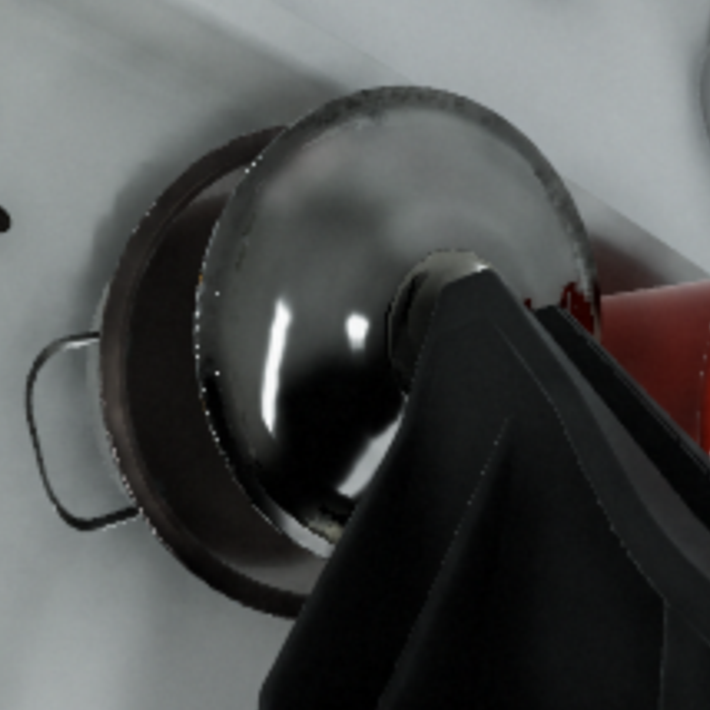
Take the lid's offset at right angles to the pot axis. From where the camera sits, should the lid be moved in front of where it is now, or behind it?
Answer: in front

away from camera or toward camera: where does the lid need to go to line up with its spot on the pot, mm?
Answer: toward camera, 10 mm

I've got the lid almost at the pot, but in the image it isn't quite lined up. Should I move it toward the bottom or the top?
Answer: bottom

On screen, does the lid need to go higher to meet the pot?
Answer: No

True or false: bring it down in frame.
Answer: True

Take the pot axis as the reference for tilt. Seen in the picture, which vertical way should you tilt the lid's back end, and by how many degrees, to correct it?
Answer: Up, 7°
